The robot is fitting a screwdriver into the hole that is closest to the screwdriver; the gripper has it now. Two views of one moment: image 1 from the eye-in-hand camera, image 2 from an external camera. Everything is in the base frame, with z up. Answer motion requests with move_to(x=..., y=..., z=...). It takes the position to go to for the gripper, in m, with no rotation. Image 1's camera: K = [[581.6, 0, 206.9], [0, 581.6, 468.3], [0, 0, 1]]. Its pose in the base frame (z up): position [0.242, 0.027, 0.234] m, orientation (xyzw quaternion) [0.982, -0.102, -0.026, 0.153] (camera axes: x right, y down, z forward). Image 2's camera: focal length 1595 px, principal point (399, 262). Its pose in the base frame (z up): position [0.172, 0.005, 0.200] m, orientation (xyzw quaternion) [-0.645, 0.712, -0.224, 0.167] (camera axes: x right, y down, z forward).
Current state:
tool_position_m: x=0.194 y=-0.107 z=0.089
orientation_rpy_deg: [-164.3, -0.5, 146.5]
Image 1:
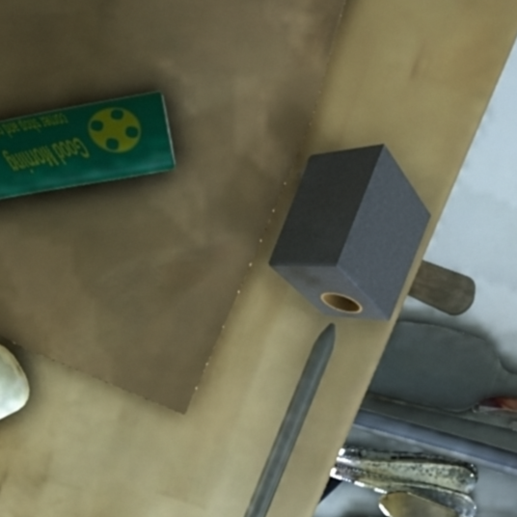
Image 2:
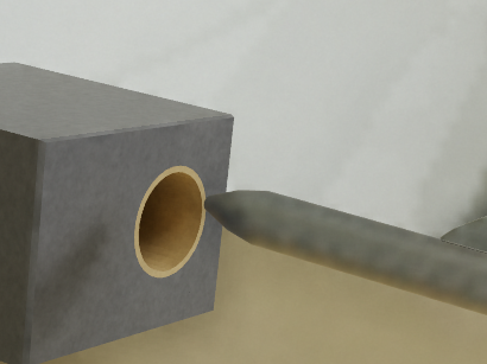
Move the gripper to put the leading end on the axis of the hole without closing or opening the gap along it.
move_to(x=0.194, y=-0.110, z=0.080)
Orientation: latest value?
[-164.3, -0.5, 146.5]
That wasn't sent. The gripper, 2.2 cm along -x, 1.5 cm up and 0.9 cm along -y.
move_to(x=0.172, y=-0.116, z=0.104)
